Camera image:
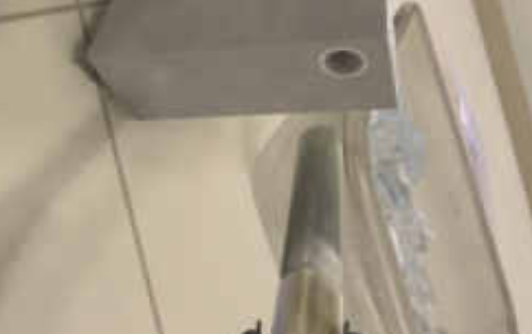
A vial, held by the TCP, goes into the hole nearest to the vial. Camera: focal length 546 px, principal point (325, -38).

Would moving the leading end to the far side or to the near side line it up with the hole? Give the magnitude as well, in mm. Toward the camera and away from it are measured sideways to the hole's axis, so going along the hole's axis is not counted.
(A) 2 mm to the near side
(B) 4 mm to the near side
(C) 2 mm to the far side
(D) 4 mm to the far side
D
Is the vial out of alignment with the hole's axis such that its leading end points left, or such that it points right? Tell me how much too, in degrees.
0°
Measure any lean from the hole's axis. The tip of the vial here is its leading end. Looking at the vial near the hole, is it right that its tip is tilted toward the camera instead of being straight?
No
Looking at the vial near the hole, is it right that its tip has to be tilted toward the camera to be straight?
Yes
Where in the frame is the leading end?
(320, 143)
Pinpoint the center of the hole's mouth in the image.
(343, 62)
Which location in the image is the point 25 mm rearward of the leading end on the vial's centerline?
(316, 197)
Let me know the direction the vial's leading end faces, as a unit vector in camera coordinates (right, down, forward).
[0.04, -0.30, 0.95]
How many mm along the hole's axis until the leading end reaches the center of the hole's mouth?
35 mm
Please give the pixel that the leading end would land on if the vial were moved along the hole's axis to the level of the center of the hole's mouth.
(326, 54)
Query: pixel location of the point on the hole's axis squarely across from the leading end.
(340, 150)
